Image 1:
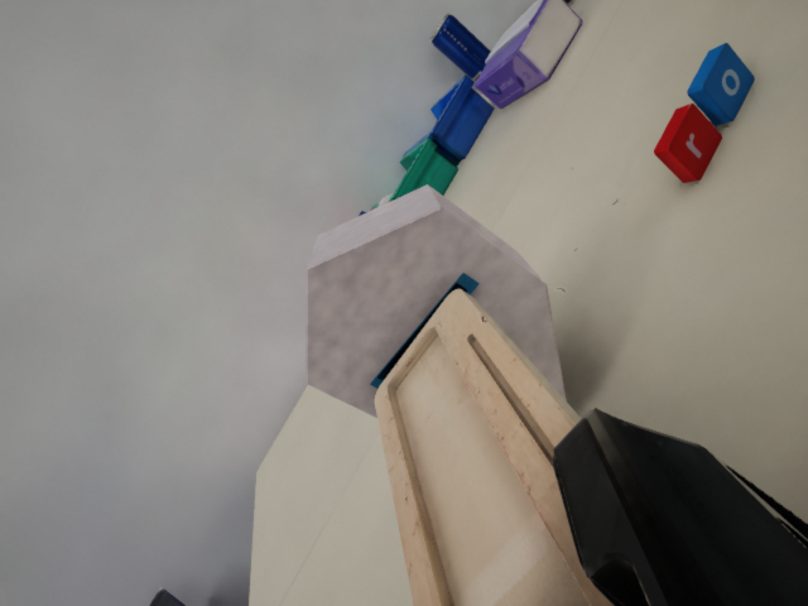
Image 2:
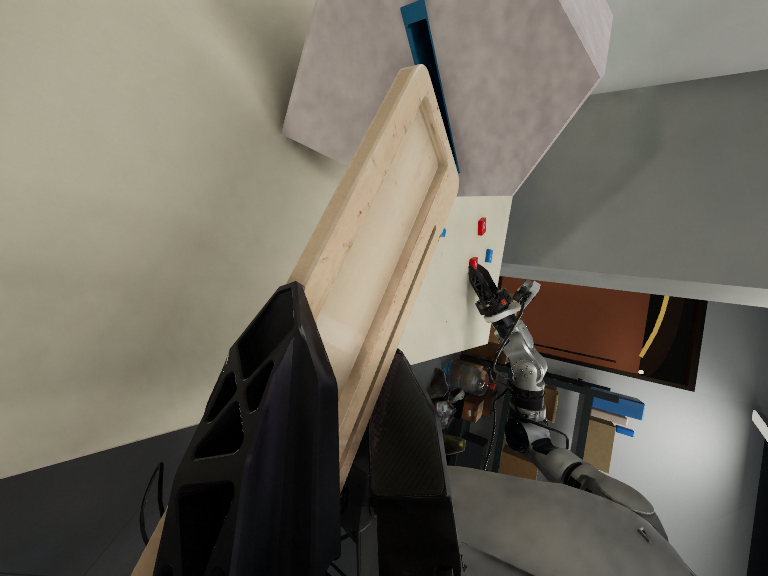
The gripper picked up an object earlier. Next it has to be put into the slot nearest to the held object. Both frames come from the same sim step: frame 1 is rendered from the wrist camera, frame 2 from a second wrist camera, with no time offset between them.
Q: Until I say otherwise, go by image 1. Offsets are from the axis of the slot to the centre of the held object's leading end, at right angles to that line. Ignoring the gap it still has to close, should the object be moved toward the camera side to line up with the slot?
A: No
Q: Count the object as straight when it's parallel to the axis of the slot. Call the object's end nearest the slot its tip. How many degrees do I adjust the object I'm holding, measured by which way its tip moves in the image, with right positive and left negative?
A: 7°
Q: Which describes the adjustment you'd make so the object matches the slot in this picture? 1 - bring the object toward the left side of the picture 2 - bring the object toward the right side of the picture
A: 2
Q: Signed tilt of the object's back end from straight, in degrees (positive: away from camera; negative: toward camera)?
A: -2°
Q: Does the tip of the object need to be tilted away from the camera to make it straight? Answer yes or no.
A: no
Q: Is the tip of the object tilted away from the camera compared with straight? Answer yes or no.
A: yes
